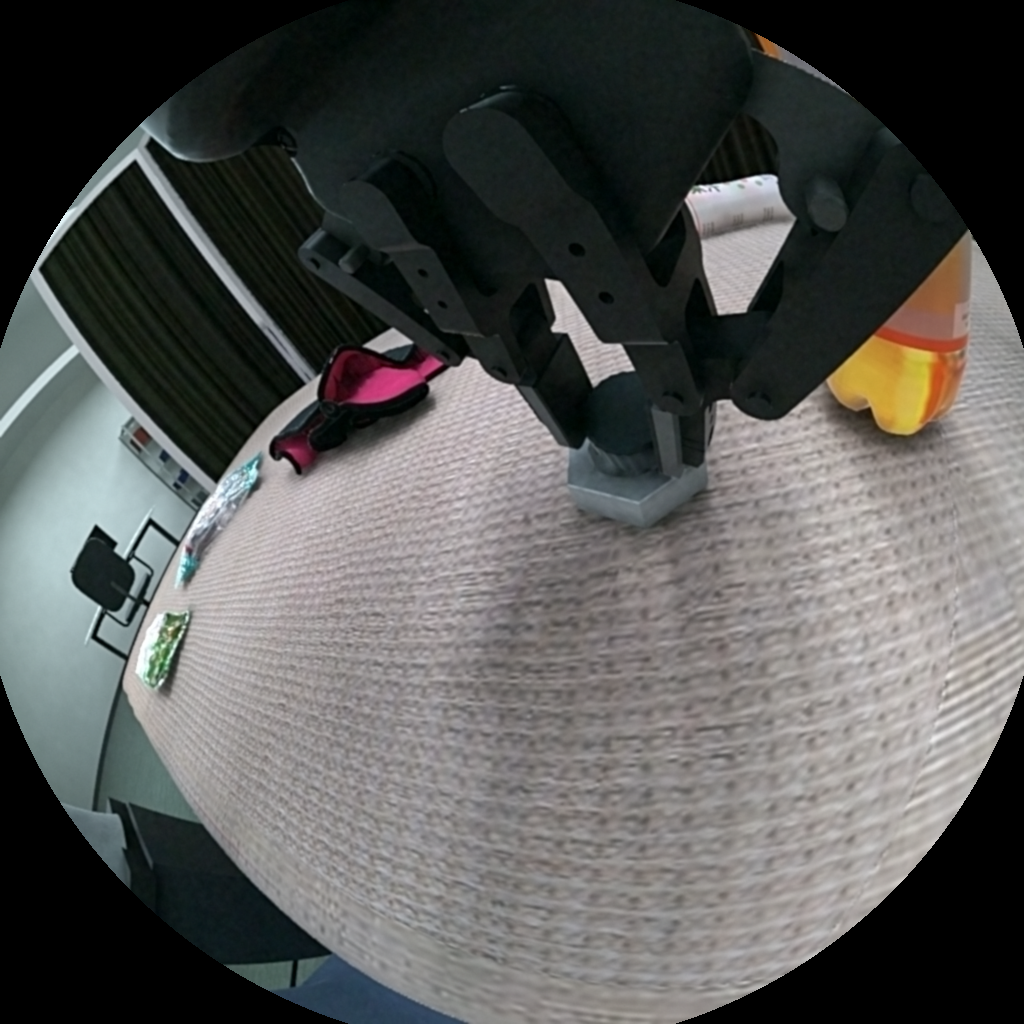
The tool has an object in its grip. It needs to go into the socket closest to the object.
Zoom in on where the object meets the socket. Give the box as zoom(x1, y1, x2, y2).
zoom(550, 340, 770, 560)
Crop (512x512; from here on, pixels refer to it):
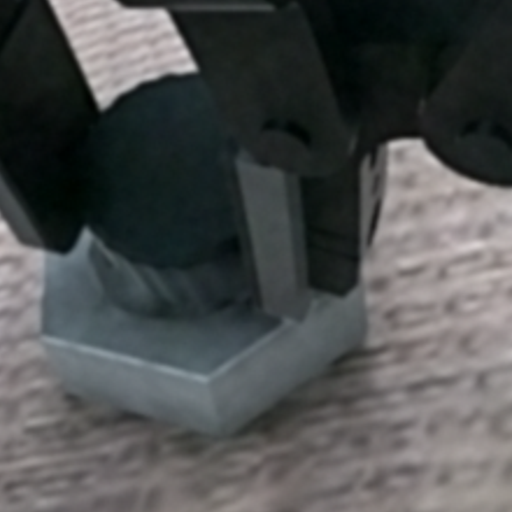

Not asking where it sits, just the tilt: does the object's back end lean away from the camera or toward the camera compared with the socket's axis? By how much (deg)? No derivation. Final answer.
toward, 24 deg

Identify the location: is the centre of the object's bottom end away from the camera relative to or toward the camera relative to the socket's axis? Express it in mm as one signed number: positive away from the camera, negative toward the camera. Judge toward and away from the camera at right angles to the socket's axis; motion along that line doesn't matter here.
-3

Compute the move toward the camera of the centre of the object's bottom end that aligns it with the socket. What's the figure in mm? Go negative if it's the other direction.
-3

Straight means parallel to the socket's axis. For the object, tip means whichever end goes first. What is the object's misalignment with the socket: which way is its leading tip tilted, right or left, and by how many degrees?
Right, 5 degrees

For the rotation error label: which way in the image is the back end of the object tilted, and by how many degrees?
Left, 5°
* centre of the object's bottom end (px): (198, 206)
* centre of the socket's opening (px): (188, 238)
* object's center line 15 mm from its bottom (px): (175, 161)
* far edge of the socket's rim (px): (170, 176)
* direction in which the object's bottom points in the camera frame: [0.50, 0.21, 0.84]
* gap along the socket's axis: 8 mm
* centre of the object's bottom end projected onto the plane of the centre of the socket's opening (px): (209, 244)
